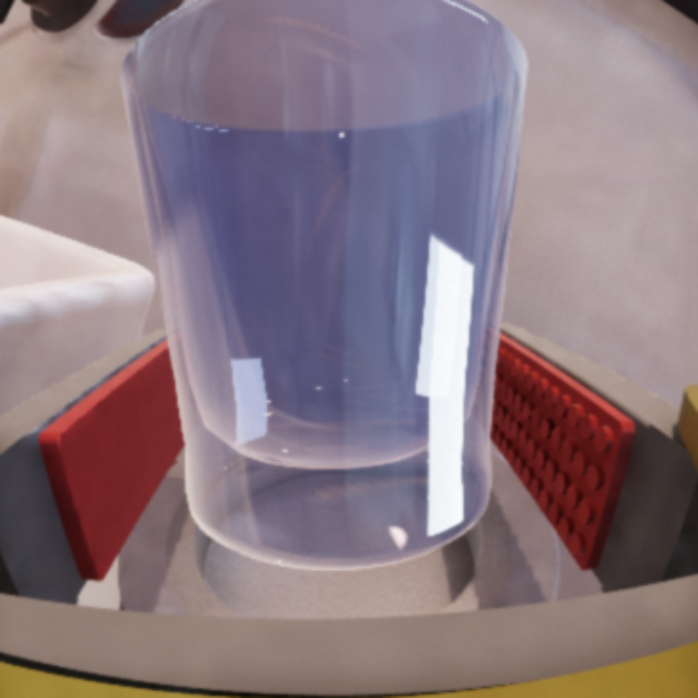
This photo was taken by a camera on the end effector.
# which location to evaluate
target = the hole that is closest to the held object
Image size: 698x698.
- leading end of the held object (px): (338, 489)
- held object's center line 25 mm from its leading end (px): (334, 372)
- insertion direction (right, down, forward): [0.03, 0.85, 0.52]
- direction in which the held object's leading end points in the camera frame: [0.03, 0.95, 0.31]
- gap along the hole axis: 8.1 mm
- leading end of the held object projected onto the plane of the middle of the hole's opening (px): (339, 517)
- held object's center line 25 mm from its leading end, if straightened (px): (335, 382)
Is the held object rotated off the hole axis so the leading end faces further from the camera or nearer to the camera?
nearer
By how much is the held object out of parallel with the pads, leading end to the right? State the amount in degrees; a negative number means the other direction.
1
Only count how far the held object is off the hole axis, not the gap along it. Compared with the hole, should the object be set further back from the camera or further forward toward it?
Further forward
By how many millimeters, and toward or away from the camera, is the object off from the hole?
1.2 mm away from the camera.
